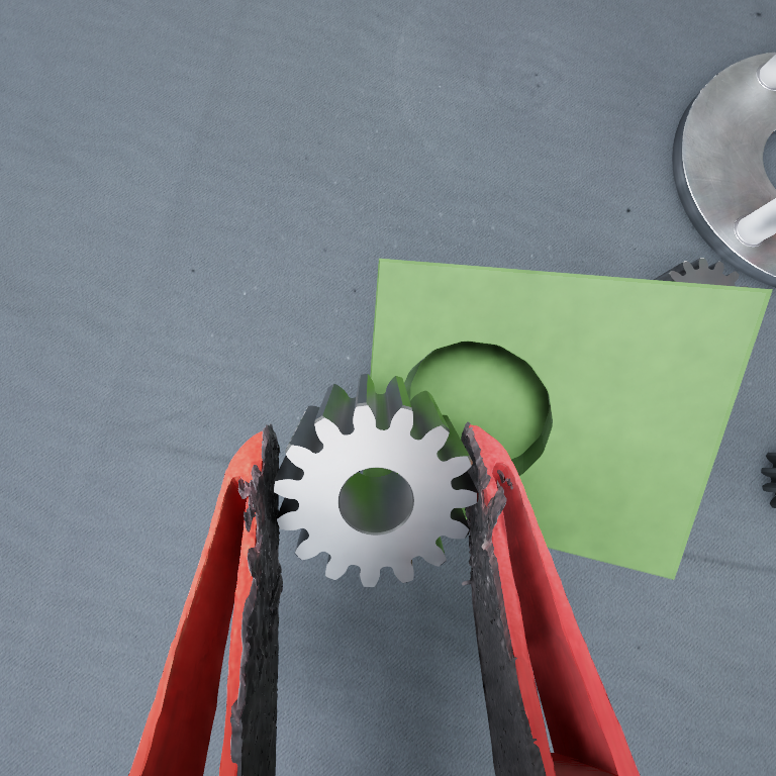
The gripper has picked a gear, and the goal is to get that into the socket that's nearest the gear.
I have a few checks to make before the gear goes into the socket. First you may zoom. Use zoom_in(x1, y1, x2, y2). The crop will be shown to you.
zoom_in(210, 190, 670, 650)
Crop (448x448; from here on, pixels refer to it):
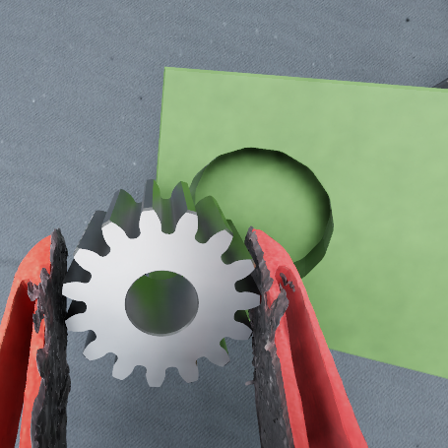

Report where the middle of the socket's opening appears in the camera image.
(253, 221)

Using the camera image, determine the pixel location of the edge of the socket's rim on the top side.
(257, 147)

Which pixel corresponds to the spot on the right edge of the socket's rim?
(333, 229)

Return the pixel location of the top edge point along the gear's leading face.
(160, 178)

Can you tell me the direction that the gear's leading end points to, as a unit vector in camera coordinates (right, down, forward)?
[-0.04, -0.26, 0.96]

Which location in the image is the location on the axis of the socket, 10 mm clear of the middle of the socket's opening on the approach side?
(249, 232)

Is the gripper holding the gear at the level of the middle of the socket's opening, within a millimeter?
No

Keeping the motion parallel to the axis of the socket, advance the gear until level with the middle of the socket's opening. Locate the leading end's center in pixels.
(180, 231)

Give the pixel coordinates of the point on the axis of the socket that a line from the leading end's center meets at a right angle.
(245, 244)

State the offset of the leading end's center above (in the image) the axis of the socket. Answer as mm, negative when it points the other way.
-5.7

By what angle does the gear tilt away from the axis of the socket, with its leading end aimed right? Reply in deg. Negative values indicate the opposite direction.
-19.9

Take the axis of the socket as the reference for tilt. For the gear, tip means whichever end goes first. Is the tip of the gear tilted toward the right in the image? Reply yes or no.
no
